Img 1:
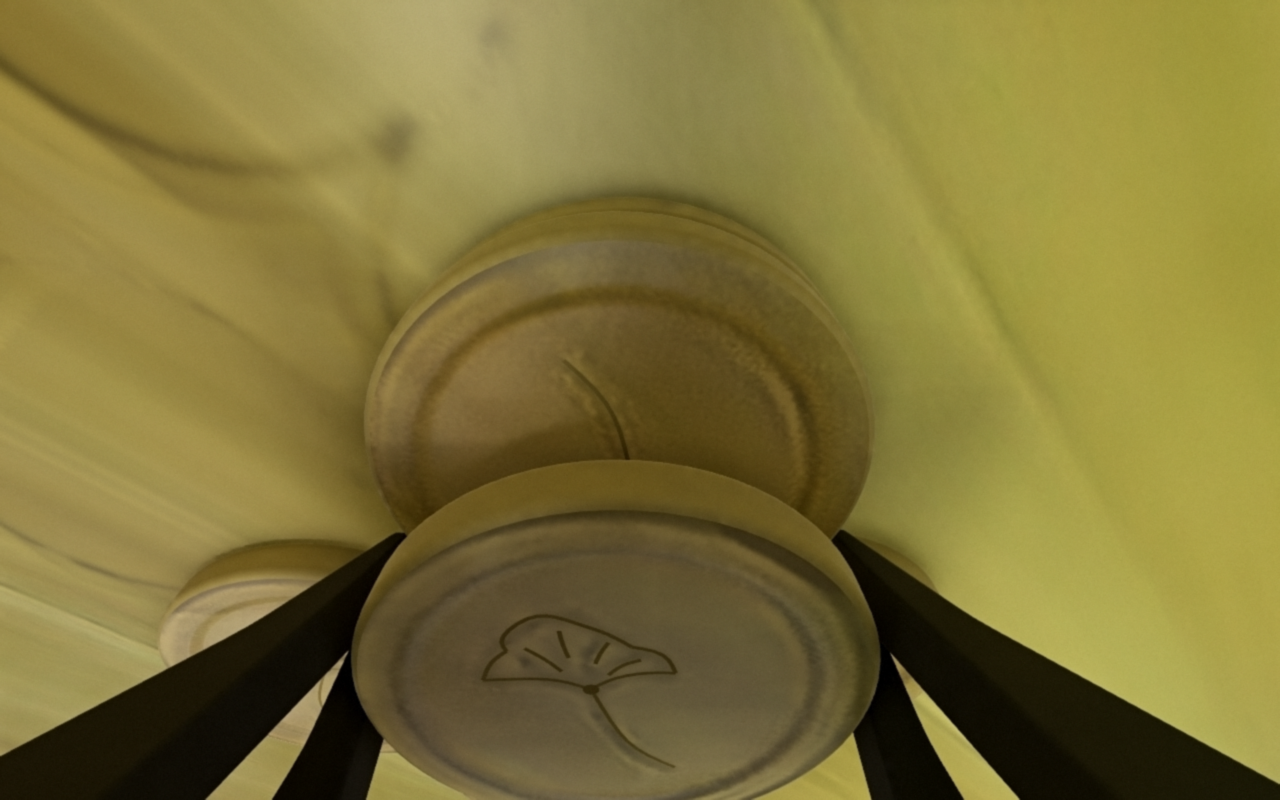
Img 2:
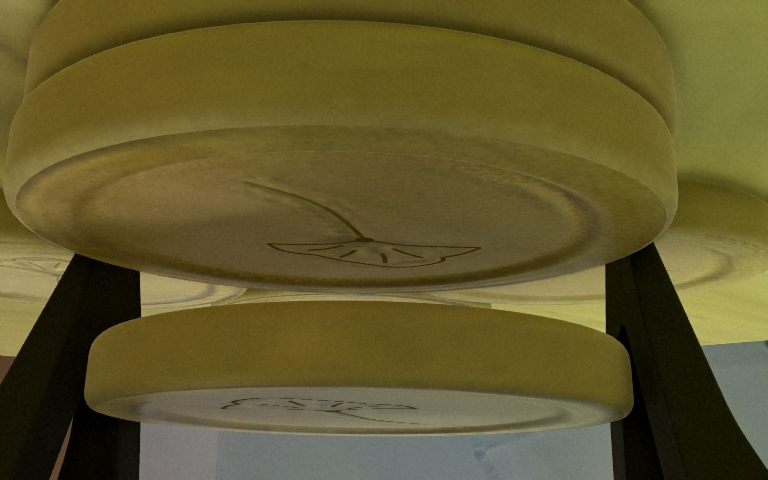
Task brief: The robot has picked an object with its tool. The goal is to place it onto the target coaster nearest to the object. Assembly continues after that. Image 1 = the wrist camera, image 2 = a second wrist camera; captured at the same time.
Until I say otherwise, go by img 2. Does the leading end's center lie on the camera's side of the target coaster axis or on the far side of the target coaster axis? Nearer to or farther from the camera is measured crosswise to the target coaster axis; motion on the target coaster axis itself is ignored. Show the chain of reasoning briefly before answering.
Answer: Img 2: leading end at [362, 357], target coaster at [346, 240]
Img 1: leading end at [619, 648], target coaster at [622, 480]
Let g be the gap along the axis, d the offset away from img 2's camera, and s the offset to the right in img 2
s ≈ 2.4 mm
In img 2 it looks 18.1 mm out along the axis: 0.97 g + 0.24 d = 18.1
In img 1 it looks 27.6 mm out along the axis: 0.67 g + 0.74 d + 0.06 s = 27.6
Solving: g = 12.2 mm, d = 26.0 mm
Answer: far side
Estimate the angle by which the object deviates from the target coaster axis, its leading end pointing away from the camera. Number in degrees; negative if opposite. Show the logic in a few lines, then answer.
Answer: If it were straight, the object would be seen about 84° from end-on
It's seen about 81° from end-on
Its tail end leans 84 - 81 = 3° towards the camera, so its leading end points away from the camera
Answer: 3
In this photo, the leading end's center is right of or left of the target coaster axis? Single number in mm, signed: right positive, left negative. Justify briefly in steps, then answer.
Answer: Leading end at [362, 357], target coaster at [346, 240]
Gap along the axis ≈ 12.2 mm
Pushed straight on, it lands at [363, 280]
Its miss has a component of 16.8 px right
Scale that way ≈ 7.03 px/mm
Offset = 16.8 / 7.03 = 2.4 mm
Answer: 2.4
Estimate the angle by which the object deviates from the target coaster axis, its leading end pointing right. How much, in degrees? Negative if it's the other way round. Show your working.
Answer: Leading end at [362, 357]
10 mm back along its center line: [360, 424]
If it were straight, that would be at [361, 424]
The difference has a component of 0.4 px left
At about 6.62 px/mm, that's 0.4 / 6.62 = 0.1 mm
Its tail end leans asin(0.1 / 10) = 1° that way, so its leading end points right
Answer: 1
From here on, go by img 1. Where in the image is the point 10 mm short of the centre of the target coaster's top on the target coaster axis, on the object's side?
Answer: [621, 528]
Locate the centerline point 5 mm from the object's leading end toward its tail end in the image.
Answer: [618, 676]
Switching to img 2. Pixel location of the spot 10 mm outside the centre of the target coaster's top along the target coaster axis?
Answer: [345, 318]
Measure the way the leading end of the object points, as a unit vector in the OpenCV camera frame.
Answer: [0.01, -0.95, 0.30]
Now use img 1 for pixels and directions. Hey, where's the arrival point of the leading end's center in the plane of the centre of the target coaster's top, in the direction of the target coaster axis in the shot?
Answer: [620, 586]
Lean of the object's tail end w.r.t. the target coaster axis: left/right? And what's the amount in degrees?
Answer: 0°
